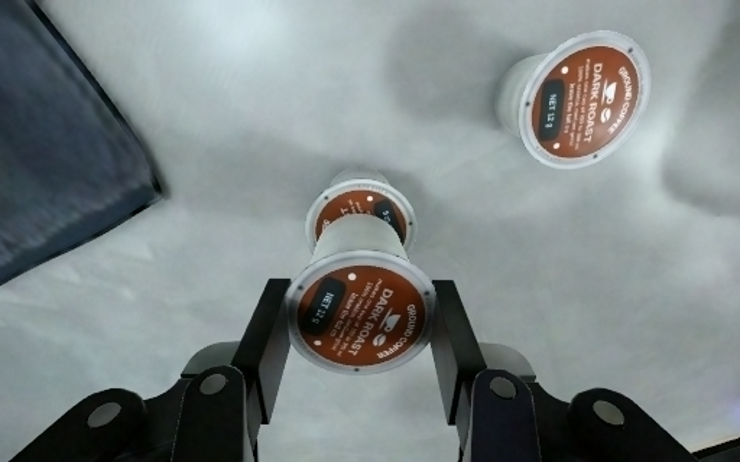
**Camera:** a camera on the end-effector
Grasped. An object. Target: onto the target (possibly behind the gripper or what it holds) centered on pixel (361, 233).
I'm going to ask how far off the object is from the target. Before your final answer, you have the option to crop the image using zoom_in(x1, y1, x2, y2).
zoom_in(260, 110, 510, 360)
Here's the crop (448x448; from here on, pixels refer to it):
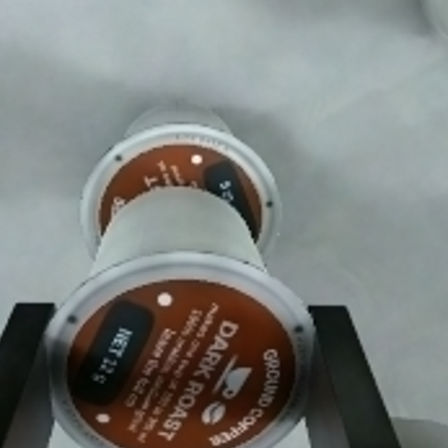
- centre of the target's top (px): [181, 222]
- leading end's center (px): [177, 254]
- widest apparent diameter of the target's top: 175 px
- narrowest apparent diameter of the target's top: 156 px
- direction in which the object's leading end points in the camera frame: [-0.05, -0.43, 0.90]
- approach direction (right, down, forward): [-0.04, -0.44, 0.90]
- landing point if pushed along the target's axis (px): [176, 244]
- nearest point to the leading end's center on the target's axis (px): [181, 232]
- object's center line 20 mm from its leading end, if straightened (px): [178, 300]

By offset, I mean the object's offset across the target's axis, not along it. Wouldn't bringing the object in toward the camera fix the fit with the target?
Yes

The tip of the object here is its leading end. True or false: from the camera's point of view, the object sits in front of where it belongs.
False

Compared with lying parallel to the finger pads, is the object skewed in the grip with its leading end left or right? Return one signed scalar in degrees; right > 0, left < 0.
-2

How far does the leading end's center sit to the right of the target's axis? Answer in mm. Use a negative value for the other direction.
-1.3
